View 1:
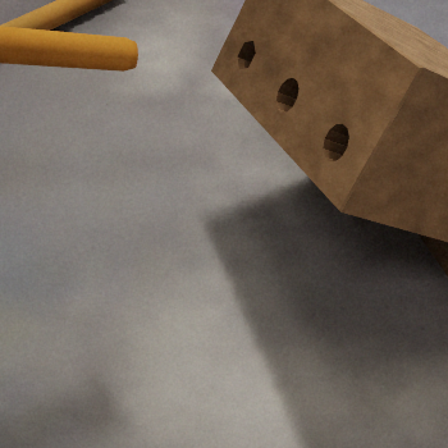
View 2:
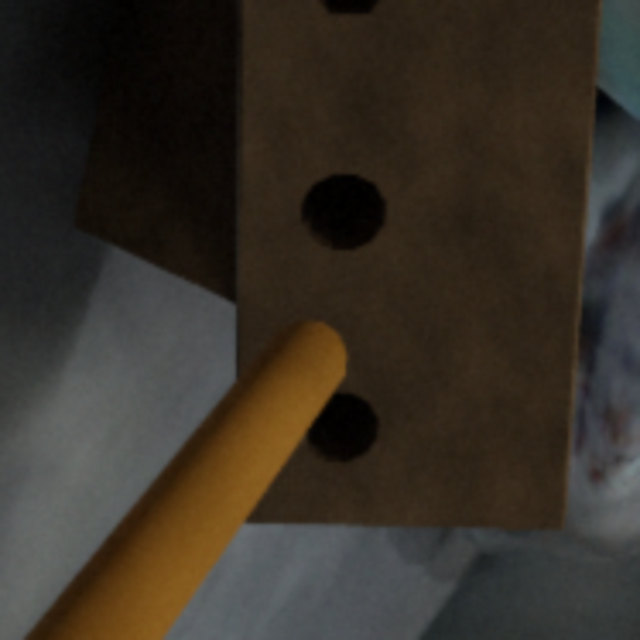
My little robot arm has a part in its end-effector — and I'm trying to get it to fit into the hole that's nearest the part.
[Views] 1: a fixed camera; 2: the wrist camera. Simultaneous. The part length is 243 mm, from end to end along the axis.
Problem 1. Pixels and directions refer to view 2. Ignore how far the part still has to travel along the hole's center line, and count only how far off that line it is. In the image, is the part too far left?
Yes
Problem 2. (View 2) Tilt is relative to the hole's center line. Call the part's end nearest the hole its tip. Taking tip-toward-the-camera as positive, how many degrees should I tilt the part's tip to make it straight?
6 degrees
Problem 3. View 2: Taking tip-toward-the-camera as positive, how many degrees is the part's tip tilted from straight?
-6 degrees
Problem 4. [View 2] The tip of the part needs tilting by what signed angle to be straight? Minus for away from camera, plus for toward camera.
+6°
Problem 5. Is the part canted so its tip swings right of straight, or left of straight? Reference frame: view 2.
Right
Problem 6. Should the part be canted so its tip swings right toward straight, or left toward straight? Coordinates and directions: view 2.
Left
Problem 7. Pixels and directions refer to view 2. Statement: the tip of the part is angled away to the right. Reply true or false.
true
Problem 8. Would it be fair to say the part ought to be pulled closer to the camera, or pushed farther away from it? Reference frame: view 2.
pushed
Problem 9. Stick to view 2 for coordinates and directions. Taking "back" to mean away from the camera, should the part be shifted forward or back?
back
